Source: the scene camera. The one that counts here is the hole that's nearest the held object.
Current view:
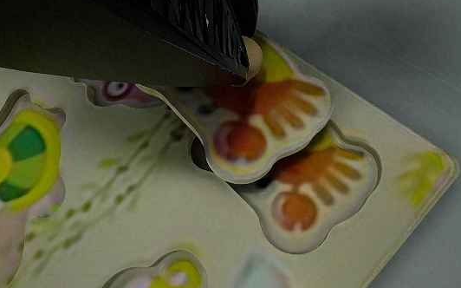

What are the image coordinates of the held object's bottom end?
(229, 86)

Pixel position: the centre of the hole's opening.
(277, 153)

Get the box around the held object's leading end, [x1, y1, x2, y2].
[132, 11, 330, 184]

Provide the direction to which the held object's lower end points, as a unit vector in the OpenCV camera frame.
[-0.06, 0.35, 0.93]

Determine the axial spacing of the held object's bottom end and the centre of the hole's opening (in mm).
14.9

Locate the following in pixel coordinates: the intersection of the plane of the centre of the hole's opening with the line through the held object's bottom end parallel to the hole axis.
(237, 113)

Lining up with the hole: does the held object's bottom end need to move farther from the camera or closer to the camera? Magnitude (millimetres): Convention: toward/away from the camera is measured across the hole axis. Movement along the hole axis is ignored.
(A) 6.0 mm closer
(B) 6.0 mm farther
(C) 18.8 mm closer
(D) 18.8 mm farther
C

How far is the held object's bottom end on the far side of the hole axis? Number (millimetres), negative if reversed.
18.8

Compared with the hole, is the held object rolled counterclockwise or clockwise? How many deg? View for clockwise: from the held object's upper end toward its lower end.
1° clockwise

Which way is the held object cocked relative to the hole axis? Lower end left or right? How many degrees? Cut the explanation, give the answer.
10° left

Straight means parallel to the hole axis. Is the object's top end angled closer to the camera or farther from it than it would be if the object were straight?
It's angled closer to the camera.

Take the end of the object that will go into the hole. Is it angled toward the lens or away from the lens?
Away from the lens
